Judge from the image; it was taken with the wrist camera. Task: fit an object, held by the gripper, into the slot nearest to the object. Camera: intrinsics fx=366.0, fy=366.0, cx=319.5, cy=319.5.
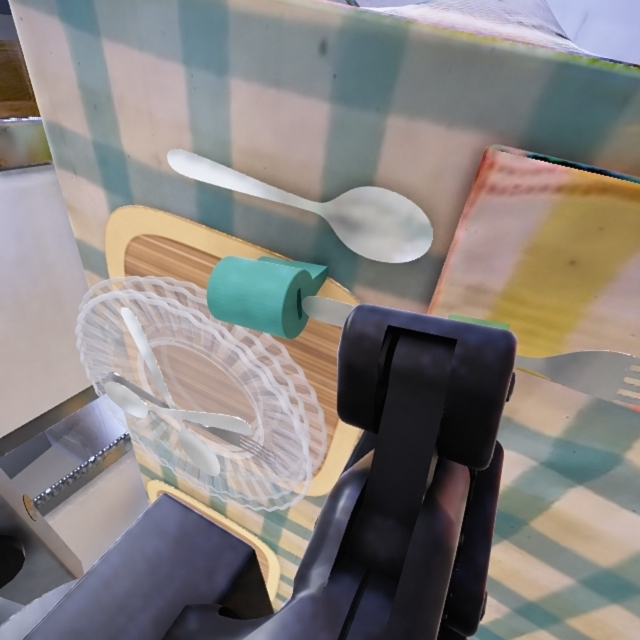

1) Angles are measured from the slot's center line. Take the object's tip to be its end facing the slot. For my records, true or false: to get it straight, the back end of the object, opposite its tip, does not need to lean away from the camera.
False
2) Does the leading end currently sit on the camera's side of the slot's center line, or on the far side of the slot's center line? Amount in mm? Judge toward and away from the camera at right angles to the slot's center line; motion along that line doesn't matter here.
2.9 mm to the camera's side
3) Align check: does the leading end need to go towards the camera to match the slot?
No
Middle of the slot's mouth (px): [299, 304]
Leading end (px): [302, 305]
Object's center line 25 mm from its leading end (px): [344, 315]
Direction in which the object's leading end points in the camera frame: [-0.87, -0.21, 0.44]
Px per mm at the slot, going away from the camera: 0.7
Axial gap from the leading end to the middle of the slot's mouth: 3.0 mm
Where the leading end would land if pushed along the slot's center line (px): [297, 304]
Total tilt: 6°
